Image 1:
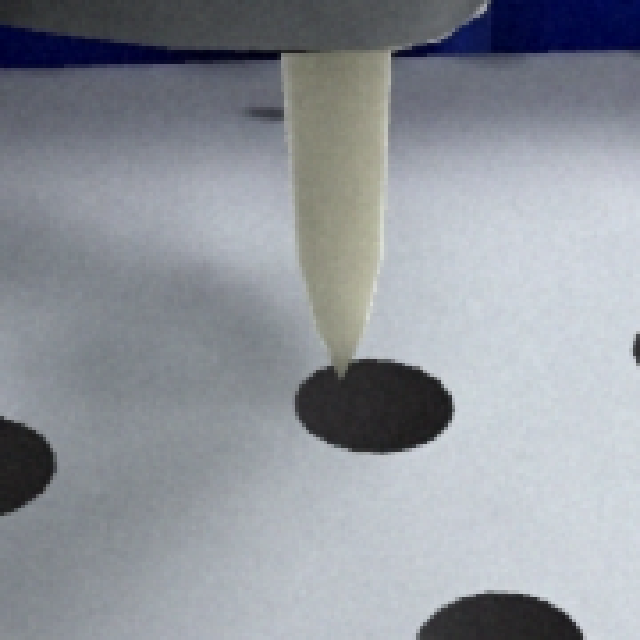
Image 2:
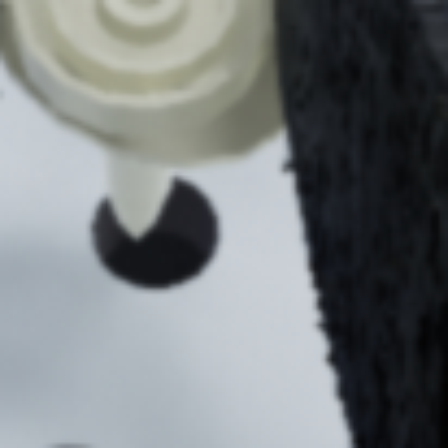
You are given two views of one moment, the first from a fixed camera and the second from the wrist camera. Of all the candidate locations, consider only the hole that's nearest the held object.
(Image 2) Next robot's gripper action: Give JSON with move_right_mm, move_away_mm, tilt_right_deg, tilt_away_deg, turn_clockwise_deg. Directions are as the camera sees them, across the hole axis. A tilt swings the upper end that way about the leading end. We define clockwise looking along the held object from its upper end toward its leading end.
{"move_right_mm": 1.6, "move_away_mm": 1.5, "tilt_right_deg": -1, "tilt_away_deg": 0, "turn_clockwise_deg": 0}
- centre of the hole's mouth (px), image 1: [375, 405]
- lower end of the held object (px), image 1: [341, 381]
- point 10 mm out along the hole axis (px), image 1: [373, 290]
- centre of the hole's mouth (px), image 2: [155, 231]
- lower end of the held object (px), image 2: [136, 239]
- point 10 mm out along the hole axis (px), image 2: [155, 175]
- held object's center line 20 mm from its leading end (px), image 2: [139, 122]
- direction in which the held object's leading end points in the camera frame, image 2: [-0.02, 0.40, 0.92]
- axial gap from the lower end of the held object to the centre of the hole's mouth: 0.0017 m
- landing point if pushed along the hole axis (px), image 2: [136, 248]
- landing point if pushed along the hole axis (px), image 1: [342, 399]
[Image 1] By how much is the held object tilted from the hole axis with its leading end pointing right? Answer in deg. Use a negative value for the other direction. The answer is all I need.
-1
